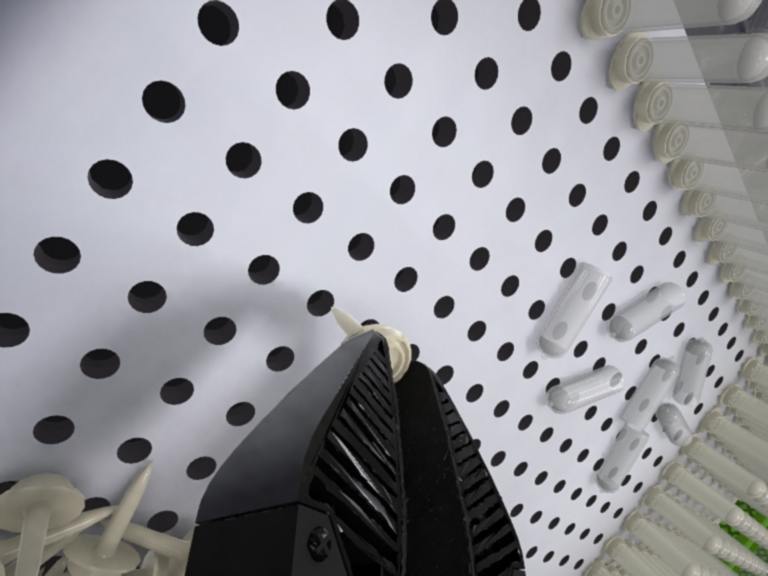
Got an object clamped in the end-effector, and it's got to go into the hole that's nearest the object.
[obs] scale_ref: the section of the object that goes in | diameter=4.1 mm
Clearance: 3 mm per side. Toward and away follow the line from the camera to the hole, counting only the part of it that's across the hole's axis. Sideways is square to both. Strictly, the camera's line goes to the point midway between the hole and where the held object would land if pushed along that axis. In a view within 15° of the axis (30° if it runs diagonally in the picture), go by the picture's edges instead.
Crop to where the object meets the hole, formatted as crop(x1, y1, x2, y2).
crop(280, 240, 390, 350)
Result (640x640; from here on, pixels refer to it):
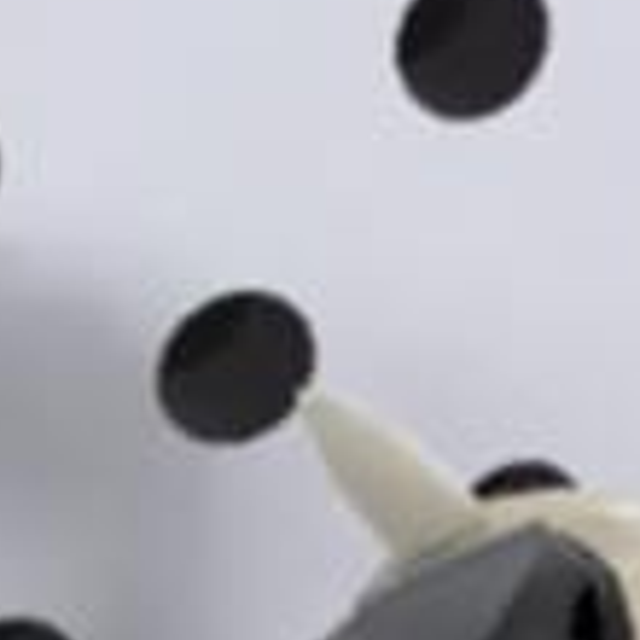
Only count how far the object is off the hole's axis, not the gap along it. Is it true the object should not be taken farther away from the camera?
No
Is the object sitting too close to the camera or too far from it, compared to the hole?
Too close
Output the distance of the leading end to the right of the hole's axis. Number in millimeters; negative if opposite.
1.8
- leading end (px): (294, 387)
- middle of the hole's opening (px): (237, 368)
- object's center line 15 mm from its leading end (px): (403, 500)
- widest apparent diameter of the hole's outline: 169 px
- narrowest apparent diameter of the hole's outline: 143 px
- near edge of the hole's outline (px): (187, 313)
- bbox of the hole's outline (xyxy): [157, 290, 315, 445]
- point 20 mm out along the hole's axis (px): (365, 515)
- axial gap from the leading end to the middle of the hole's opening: 9.2 mm
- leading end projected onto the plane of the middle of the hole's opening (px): (238, 325)
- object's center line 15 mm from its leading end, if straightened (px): (399, 502)
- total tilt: 0.9 degrees
